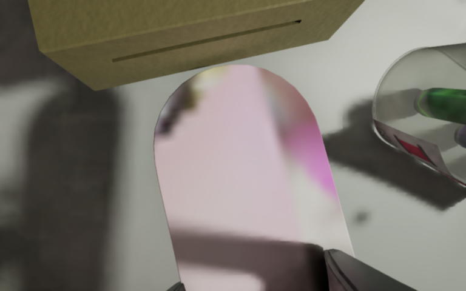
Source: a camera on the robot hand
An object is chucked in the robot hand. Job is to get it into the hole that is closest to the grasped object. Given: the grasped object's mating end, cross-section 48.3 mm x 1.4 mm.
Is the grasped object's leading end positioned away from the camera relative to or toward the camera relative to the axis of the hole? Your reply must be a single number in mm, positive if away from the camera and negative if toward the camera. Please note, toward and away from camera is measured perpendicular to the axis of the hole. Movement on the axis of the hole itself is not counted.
11

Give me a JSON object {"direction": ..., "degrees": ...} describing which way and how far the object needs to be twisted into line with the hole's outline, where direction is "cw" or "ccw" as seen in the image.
{"direction": "cw", "degrees": 5}

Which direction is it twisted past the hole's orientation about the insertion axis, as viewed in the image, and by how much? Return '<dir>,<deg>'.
counterclockwise,5

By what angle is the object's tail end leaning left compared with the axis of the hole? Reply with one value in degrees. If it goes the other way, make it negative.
1

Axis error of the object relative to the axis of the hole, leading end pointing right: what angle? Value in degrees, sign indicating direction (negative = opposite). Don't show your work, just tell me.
1

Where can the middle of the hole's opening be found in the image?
[209, 40]

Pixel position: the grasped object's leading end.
[217, 66]

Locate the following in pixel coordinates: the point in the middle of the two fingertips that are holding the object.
[256, 289]

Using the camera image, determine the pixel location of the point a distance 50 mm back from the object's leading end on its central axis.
[260, 236]

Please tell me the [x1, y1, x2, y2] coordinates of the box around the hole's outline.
[110, 20, 301, 62]

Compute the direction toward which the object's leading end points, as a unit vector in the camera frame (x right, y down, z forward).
[-0.25, -0.97, 0.07]

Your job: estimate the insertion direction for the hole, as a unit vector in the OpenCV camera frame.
[-0.26, -0.96, 0.07]

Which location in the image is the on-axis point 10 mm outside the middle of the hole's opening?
[220, 77]

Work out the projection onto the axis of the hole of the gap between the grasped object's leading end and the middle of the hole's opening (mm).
3 mm

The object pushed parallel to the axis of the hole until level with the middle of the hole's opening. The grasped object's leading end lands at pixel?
[214, 57]
